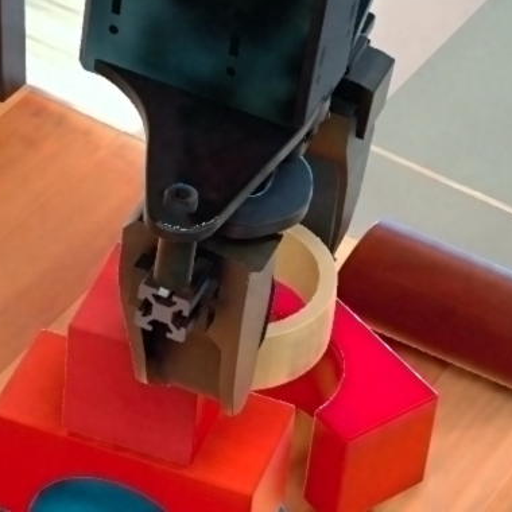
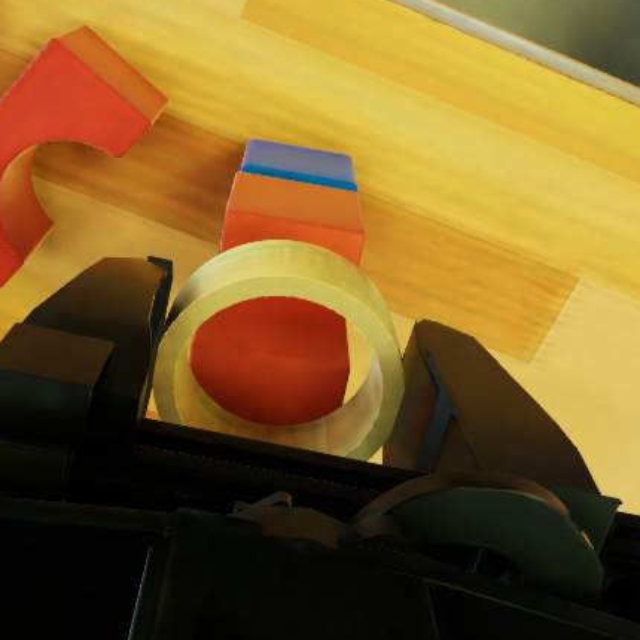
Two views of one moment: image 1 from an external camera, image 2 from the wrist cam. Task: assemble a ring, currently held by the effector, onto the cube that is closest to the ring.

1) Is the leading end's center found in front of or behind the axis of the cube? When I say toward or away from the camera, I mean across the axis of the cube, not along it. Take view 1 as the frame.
In front
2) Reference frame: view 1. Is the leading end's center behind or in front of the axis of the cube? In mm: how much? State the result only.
In front, 5.5 mm
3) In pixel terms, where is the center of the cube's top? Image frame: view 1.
(157, 299)
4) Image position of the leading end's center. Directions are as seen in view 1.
(233, 322)
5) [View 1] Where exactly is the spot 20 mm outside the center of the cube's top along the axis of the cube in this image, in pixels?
(163, 227)
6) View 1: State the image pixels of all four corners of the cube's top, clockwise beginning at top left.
(116, 238), (245, 276), (199, 364), (65, 323)
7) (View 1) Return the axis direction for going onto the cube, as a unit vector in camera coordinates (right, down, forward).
[-0.10, 0.76, 0.64]
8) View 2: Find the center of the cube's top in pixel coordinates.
(259, 424)
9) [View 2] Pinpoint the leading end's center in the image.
(279, 346)
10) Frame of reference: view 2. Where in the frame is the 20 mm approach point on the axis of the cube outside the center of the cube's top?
(254, 492)
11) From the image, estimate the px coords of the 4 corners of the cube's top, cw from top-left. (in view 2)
(191, 343), (352, 367), (323, 499), (172, 477)
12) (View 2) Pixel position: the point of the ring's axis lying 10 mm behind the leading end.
(278, 375)
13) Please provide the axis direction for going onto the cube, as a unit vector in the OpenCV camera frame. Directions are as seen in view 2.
[0.03, -0.38, 0.92]
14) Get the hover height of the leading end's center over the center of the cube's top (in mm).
0.7 mm
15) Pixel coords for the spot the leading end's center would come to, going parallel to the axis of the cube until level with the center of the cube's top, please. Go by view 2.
(279, 344)
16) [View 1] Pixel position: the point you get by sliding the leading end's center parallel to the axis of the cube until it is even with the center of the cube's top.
(232, 325)
